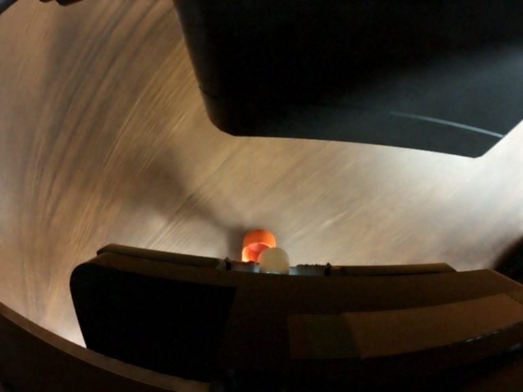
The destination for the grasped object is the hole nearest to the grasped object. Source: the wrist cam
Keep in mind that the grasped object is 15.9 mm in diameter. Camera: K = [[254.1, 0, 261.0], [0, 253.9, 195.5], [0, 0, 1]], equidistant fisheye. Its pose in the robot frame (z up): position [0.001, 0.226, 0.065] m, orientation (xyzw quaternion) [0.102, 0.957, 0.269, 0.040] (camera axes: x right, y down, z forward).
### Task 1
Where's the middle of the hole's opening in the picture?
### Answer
(258, 254)
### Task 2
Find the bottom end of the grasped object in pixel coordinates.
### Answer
(273, 260)
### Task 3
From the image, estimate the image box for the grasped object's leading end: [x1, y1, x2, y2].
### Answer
[257, 246, 289, 273]
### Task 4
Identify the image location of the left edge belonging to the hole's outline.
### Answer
(244, 253)
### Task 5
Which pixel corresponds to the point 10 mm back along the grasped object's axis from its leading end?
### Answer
(273, 271)
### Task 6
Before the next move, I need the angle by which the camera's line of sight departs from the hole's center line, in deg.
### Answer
45
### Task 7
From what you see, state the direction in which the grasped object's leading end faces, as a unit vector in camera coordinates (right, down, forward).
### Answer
[0.05, -0.30, 0.95]
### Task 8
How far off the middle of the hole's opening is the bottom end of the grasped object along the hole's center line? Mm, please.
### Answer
12.9 mm
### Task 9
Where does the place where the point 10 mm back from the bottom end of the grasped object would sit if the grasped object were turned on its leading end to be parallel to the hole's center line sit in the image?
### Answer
(273, 275)
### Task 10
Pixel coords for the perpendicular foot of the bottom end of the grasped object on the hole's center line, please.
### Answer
(258, 271)
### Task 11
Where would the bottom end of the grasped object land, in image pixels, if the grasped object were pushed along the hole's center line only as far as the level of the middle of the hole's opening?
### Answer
(273, 243)
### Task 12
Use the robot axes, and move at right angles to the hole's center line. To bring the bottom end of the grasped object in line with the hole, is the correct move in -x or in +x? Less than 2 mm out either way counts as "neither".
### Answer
+x
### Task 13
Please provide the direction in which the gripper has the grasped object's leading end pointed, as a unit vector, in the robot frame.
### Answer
[0.03, 0.25, -0.97]
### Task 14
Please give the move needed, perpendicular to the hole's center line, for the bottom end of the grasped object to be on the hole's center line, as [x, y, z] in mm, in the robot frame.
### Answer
[9.4, 6.5, 0.0]
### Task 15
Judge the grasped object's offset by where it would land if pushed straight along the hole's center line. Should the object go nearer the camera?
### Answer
No
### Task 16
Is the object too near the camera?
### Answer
Yes
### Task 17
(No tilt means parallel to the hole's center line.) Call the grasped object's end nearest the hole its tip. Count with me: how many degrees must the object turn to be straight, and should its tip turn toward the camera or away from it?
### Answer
14 degrees, toward the camera.
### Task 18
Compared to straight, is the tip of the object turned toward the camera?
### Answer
No
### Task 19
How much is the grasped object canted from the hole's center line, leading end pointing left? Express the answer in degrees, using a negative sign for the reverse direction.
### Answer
-2
